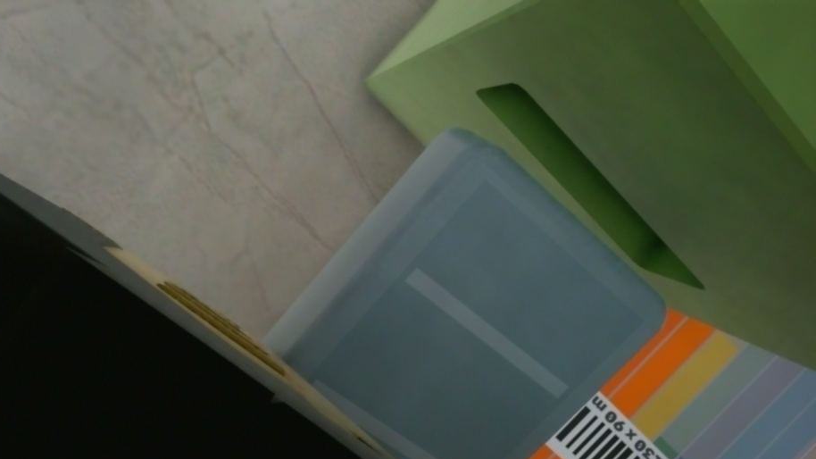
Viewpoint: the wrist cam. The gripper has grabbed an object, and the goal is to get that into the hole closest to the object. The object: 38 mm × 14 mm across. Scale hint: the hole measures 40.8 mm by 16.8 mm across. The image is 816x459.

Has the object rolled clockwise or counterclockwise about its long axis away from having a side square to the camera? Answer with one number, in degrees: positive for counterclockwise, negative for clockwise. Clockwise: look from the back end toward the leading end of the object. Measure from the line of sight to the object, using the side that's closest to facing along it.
-30

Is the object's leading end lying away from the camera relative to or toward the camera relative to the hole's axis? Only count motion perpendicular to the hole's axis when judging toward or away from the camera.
Toward

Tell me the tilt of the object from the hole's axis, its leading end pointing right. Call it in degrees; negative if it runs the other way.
0

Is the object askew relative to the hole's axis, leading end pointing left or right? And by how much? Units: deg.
0°

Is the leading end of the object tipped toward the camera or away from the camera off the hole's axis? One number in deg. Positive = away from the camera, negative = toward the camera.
-9

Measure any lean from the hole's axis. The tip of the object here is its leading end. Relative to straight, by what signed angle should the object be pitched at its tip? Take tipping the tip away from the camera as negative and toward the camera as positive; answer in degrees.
-9°

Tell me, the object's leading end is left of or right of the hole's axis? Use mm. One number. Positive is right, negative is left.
0.4

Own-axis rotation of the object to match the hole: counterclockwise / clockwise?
Counterclockwise

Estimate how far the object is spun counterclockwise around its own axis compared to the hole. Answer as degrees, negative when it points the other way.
-5

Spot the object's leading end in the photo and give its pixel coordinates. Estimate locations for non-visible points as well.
[567, 213]

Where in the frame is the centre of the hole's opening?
[587, 188]

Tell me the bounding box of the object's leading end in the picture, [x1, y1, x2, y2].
[456, 118, 680, 311]

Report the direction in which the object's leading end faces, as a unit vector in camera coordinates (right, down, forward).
[0.64, -0.74, -0.19]

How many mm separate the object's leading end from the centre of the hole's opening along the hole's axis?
6.3 mm

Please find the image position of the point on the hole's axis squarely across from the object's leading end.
[556, 220]

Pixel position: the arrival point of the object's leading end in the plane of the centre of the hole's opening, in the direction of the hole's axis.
[600, 178]
